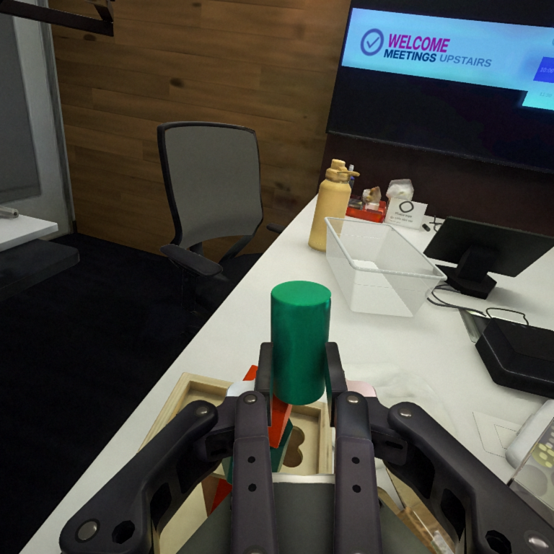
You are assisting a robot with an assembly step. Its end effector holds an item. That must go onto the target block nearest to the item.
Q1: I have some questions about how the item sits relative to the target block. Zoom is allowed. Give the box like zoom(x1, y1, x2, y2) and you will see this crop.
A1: zoom(190, 240, 390, 440)
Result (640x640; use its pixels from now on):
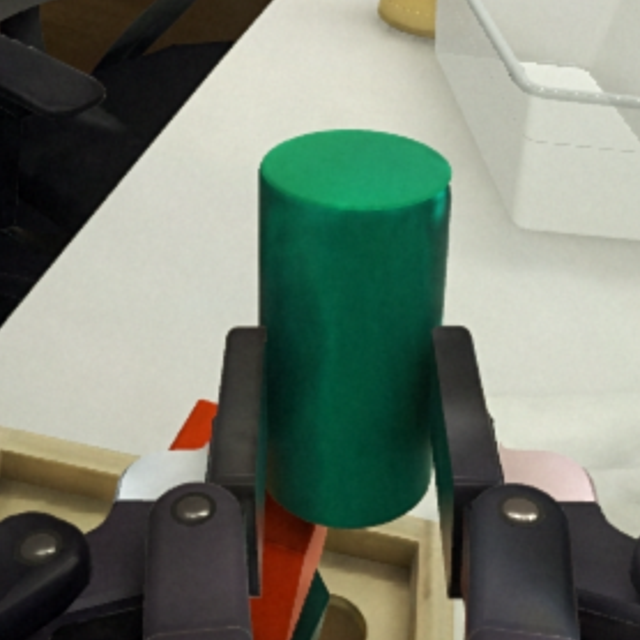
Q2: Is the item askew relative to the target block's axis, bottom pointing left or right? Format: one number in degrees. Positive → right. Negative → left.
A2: +9
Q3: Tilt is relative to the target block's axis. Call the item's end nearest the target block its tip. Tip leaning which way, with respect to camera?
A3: Toward the camera.
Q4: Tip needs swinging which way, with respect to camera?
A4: Away from the camera.
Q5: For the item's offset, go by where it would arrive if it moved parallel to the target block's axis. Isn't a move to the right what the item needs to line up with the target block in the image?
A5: No
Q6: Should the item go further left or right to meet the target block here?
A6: left
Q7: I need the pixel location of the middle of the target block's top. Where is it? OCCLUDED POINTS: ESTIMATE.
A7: (248, 468)
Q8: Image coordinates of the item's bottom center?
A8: (345, 470)
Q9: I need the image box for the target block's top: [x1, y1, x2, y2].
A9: [139, 394, 347, 556]
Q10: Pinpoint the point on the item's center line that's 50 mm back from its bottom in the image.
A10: (353, 220)
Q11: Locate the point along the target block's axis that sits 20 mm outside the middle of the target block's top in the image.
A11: (263, 382)
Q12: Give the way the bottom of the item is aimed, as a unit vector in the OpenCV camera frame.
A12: [0.00, 0.92, 0.38]
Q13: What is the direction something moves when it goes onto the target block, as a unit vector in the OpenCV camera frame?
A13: [-0.14, 0.88, 0.45]
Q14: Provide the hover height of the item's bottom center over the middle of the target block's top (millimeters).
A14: 3 mm
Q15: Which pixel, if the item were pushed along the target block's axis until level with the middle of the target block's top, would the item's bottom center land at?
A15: (341, 484)
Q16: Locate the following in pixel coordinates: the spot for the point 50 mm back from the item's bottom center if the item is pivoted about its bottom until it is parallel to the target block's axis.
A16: (399, 235)
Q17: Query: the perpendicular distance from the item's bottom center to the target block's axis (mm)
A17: 17 mm
